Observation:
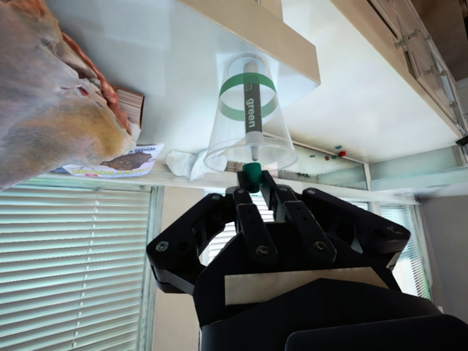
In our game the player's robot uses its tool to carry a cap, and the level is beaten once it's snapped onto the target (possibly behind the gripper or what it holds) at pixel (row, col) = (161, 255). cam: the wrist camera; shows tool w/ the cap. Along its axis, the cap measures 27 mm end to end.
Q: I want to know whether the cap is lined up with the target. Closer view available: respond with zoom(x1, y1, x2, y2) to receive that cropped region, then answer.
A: zoom(200, 120, 300, 220)
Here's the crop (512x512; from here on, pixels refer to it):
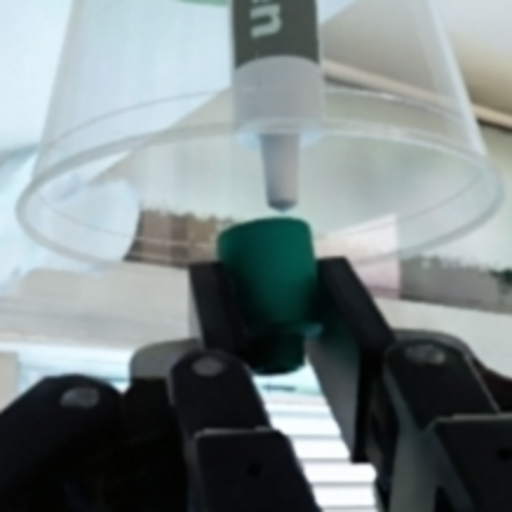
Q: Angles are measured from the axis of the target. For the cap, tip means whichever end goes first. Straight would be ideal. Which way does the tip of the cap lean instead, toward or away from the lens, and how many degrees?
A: Away from the lens, 4°
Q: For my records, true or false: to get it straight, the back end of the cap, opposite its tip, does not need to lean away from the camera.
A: False
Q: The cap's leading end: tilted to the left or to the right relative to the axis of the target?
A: left
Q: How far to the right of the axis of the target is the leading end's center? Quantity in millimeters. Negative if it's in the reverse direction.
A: -4.0
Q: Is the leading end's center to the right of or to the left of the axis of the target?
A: left
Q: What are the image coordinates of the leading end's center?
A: (262, 231)
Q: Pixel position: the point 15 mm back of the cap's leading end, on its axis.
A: (270, 307)
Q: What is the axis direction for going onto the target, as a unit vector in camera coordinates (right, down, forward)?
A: [-0.02, -0.97, 0.23]
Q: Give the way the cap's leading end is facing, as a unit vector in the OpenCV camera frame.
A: [-0.07, -0.95, 0.30]
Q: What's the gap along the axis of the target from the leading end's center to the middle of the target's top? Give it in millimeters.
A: 3.1 mm
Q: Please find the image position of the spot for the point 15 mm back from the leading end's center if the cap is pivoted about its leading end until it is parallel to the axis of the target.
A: (265, 309)
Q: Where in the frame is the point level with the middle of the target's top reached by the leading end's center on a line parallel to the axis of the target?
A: (261, 216)
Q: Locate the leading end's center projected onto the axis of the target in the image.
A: (283, 227)
